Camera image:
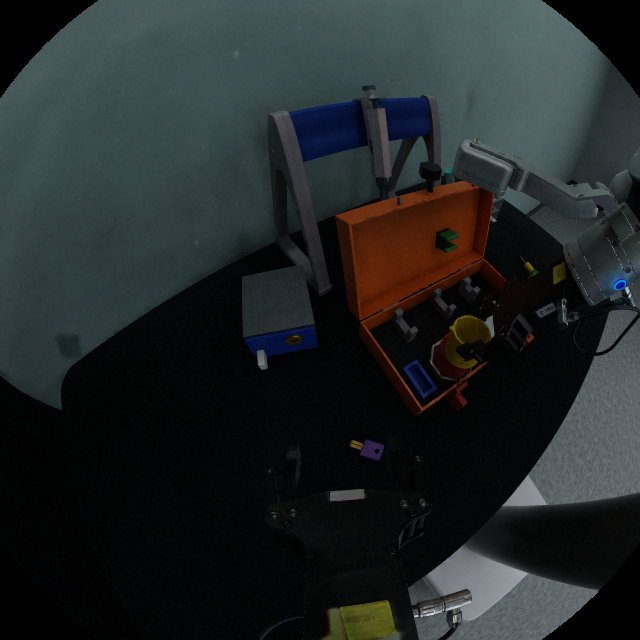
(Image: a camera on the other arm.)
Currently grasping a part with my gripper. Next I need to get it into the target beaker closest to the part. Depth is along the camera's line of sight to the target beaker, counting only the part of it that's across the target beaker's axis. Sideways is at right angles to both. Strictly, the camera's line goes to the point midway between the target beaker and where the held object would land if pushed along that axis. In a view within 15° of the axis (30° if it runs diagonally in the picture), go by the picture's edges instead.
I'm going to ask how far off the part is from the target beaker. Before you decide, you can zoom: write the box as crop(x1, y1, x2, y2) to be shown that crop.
crop(390, 320, 490, 420)
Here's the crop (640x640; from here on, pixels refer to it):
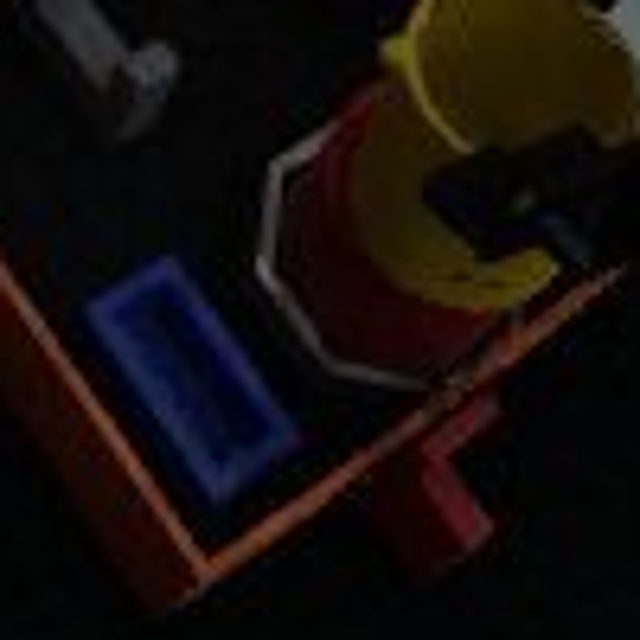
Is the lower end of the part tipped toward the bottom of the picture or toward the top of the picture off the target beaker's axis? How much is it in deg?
8 degrees down
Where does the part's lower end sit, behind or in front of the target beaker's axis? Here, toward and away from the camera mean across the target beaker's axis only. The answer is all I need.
in front
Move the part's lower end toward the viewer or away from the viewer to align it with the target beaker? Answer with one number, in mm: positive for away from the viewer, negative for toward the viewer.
11.9
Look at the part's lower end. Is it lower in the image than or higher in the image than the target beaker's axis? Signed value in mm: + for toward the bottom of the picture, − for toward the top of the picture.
4.2
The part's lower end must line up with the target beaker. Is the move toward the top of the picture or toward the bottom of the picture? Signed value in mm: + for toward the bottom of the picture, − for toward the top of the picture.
-4.2
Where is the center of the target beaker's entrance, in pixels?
[448, 188]
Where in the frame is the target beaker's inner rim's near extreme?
[381, 266]
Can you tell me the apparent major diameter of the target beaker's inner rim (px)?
239
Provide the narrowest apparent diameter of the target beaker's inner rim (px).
197
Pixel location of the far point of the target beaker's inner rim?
[510, 114]
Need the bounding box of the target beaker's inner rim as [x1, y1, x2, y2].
[338, 81, 553, 300]
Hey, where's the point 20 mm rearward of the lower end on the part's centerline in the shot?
[490, 147]
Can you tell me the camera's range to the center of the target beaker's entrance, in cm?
37.2 cm
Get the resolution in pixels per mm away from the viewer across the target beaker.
3.9
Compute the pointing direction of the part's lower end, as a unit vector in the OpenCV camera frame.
[0.12, 0.64, 0.76]
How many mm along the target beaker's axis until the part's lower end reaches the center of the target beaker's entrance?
14.7 mm
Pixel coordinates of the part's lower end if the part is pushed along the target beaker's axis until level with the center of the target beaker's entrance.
[432, 237]
